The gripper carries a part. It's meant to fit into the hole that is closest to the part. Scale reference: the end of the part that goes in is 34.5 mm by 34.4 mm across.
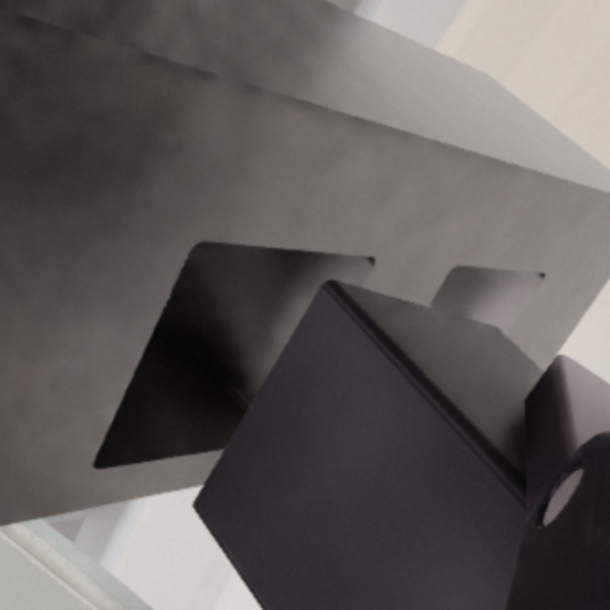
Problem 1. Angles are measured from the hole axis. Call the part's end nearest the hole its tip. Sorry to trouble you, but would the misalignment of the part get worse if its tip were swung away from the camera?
Yes
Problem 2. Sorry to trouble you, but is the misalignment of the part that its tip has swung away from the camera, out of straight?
Yes
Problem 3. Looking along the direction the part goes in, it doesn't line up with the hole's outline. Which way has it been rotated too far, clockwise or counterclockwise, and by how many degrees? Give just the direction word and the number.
clockwise 4
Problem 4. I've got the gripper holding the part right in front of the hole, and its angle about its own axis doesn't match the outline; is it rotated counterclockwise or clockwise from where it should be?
It's rotated 4° clockwise from where it should be.
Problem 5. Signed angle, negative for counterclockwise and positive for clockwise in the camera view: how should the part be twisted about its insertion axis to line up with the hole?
-4°
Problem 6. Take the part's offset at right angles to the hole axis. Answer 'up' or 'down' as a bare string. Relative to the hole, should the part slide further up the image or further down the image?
down
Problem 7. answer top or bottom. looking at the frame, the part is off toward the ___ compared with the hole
top
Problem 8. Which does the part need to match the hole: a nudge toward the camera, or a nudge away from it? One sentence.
It needs a nudge away from the camera.
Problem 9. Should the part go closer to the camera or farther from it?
Farther
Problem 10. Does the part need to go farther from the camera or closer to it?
Farther from the camera, by 10.5 mm.
